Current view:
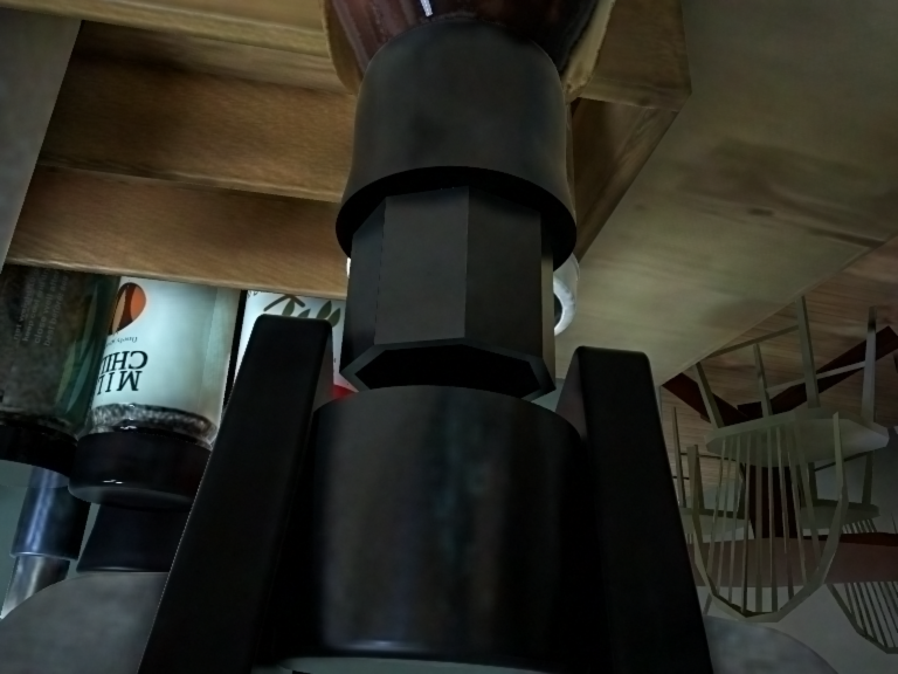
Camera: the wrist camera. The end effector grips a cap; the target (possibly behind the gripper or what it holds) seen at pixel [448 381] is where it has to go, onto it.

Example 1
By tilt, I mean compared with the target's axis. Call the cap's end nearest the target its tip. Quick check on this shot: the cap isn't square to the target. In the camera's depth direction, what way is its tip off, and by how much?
Away from the camera, 4°

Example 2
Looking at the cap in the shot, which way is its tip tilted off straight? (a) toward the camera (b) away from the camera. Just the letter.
b

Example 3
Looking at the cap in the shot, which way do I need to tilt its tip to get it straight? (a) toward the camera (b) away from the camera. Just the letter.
a
